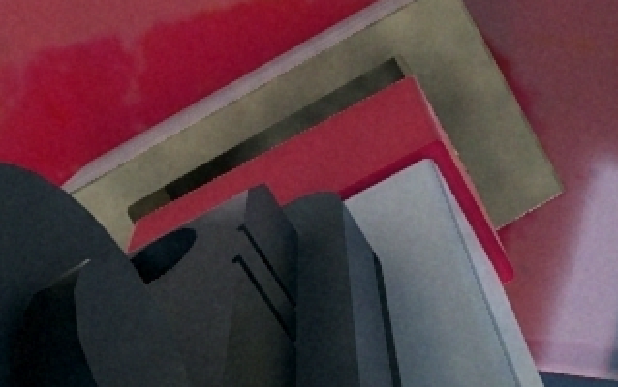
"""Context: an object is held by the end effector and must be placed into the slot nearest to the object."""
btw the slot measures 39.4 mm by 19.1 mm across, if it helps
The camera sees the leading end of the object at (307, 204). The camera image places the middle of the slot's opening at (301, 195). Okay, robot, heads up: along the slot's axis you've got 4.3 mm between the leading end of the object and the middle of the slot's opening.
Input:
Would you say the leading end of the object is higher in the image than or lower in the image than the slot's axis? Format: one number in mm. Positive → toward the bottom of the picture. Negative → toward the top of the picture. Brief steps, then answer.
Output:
Leading end at (307, 204), slot at (301, 195)
Gap along the axis ≈ 4.3 mm
Pushed straight in, it lands at (306, 196)
Its miss has a component of 0.7 px toward the bottom of the picture
Scale that way ≈ 7.85 px/mm
Offset = 0.7 / 7.85 = 0.1 mm
Answer: +0.1
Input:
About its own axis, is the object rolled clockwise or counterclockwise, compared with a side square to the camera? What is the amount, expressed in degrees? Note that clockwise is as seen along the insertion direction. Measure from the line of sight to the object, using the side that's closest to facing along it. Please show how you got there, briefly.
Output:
Across its leading end, its midline runs from (172, 275) to (445, 132)
Square to the camera, that would run from (149, 214) to (461, 195)
So it's rolled about 27° counterclockwise
Answer: counterclockwise, 27 degrees
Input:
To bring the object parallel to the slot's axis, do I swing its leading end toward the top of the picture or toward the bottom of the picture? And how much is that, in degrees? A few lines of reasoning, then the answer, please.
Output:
Leading end at (307, 204)
10 mm back along its center line: (309, 244)
If it were straight, that would be at (307, 227)
The difference has a component of 18.0 px toward the bottom of the picture
At about 8.91 px/mm, that's 18.0 / 8.91 = 2.0 mm
Its rear end leans asin(2.0 / 10) = 12° that way, so its leading end points toward the top of the picture
Answer: down, 12 degrees
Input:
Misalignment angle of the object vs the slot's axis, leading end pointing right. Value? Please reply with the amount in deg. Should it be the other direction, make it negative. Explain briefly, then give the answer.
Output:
Leading end at (307, 204)
10 mm back along its center line: (309, 244)
If it were straight, that would be at (307, 227)
The difference has a component of 1.1 px right
At about 9.11 px/mm, that's 1.1 / 9.11 = 0.1 mm
Its rear end leans asin(0.1 / 10) = 1° that way, so its leading end points left
Answer: -1
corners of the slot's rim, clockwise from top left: (124, 208), (401, 52), (474, 183), (202, 337)
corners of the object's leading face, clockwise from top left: (133, 220), (412, 72), (476, 189), (208, 329)
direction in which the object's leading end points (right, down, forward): [-0.08, -0.28, 0.96]
